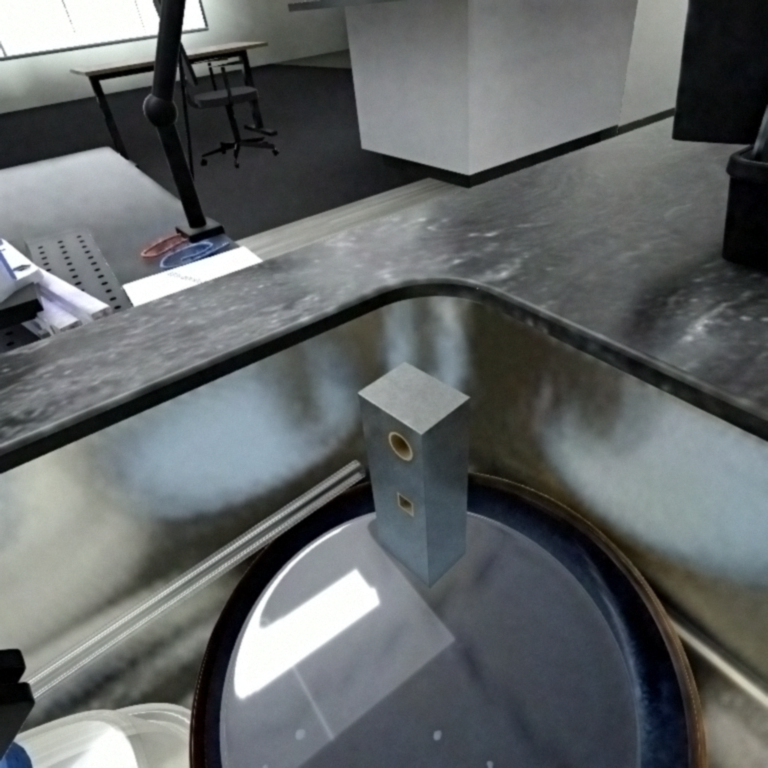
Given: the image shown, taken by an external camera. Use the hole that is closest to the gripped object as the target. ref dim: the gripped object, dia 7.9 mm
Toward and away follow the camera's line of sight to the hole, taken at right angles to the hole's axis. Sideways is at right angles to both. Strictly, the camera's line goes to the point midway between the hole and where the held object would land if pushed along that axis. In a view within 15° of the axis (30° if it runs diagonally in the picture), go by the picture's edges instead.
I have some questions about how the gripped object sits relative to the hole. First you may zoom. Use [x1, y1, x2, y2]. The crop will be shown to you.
[290, 390, 440, 540]
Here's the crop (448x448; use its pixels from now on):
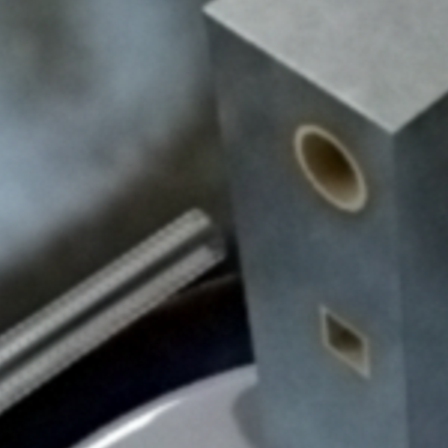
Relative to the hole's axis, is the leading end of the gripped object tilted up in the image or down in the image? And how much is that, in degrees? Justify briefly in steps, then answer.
Leading end at (208, 233)
30 mm back along its center line: (32, 352)
If it were straight, that would be at (35, 362)
The difference has a component of 10.1 px up in the image
At about 7.76 px/mm, that's 10.1 / 7.76 = 1.3 mm
Its rear end leans asin(1.3 / 30) = 2° that way, so its leading end points down in the image
=> Down, 2°
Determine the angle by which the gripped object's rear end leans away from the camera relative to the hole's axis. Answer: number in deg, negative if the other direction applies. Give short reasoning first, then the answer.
If it were straight, the gripped object would be seen about 68° from end-on
It's seen about 65° from end-on
Its rear end leans 68 - 65 = 3° toward the camera, so its leading end points away from the camera
=> -3
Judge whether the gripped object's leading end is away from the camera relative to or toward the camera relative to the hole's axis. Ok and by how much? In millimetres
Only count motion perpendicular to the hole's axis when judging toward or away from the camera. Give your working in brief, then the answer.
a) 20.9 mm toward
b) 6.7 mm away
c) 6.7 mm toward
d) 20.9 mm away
Leading end at (208, 233), hole at (329, 168)
Gap along the axis ≈ 18.0 mm
Pushed straight in, it lands at (300, 164)
Its miss has a component of 21.3 px away from the camera
Scale that way ≈ 3.17 px/mm
Offset = 21.3 / 3.17 = 6.7 mm
=> b
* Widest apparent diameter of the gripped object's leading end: 57 px
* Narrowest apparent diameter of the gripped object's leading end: 24 px
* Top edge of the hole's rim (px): (304, 134)
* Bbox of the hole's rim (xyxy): [300, 132, 360, 203]
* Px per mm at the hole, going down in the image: 7.1
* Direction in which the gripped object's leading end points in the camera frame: [0.73, -0.43, 0.53]
